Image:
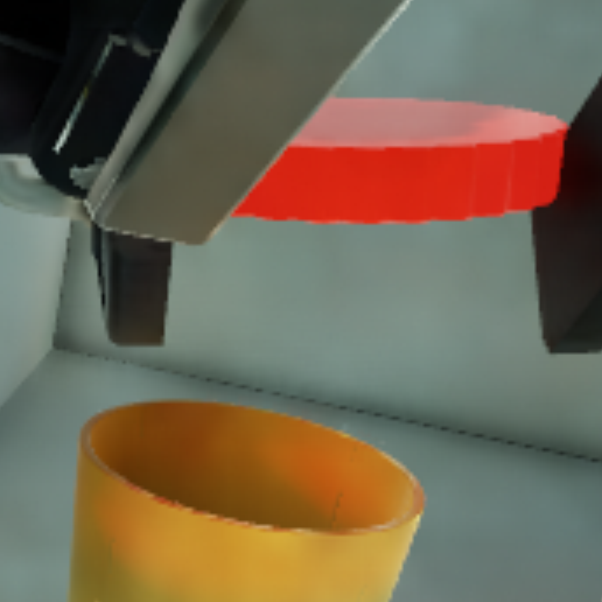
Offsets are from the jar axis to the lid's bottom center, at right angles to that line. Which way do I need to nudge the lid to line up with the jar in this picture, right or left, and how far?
Left, 3.9 mm
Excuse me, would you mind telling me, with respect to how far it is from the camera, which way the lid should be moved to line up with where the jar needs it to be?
Nearer the camera
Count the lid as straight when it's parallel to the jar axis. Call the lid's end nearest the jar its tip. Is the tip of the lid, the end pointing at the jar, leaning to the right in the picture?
Yes
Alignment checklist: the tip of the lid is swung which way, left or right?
right
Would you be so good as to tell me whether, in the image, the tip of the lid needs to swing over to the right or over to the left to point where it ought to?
It needs to swing 9° over to the left.
